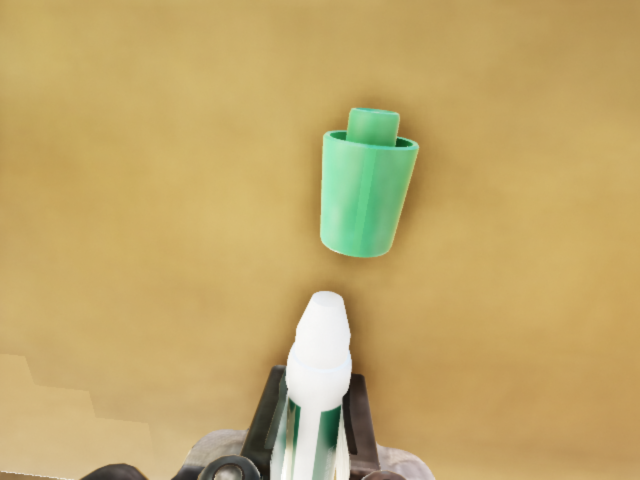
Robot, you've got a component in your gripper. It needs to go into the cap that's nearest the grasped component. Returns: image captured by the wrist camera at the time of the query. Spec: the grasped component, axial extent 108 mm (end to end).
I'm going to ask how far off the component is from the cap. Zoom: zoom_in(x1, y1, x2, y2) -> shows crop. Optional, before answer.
zoom_in(180, 170, 460, 450)
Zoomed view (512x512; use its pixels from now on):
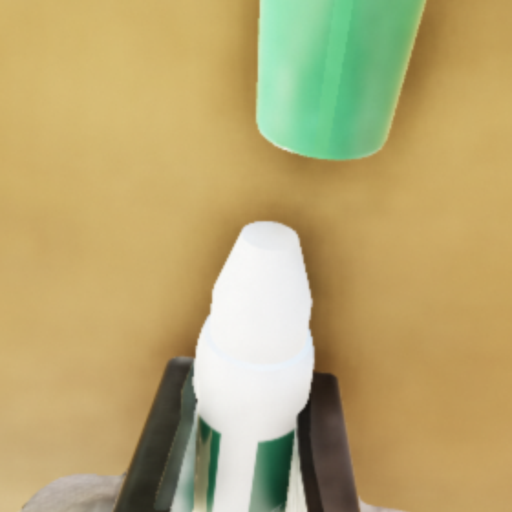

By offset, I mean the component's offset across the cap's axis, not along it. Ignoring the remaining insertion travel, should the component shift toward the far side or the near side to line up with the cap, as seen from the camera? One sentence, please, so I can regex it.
It should shift toward the near side.

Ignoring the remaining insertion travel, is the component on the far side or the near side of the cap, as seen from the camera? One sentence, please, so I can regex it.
It is on the far side.

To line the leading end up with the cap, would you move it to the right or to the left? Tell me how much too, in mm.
right, 4.7 mm

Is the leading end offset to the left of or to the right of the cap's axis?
left

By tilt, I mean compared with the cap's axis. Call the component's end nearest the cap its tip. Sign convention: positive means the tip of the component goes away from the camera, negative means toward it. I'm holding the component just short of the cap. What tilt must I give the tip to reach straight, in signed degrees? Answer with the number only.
-4

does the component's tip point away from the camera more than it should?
yes

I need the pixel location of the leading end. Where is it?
[270, 235]

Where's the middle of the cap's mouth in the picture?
[320, 130]

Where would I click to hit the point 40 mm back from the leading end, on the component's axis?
[242, 451]

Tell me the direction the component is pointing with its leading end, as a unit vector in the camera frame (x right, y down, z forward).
[0.10, -0.93, -0.35]

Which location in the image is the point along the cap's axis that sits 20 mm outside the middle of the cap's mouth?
[300, 261]

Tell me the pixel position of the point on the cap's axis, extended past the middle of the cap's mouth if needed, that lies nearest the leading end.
[302, 249]

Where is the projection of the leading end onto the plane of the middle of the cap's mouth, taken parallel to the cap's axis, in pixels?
[284, 118]

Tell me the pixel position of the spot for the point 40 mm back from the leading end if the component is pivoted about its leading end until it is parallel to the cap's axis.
[244, 437]
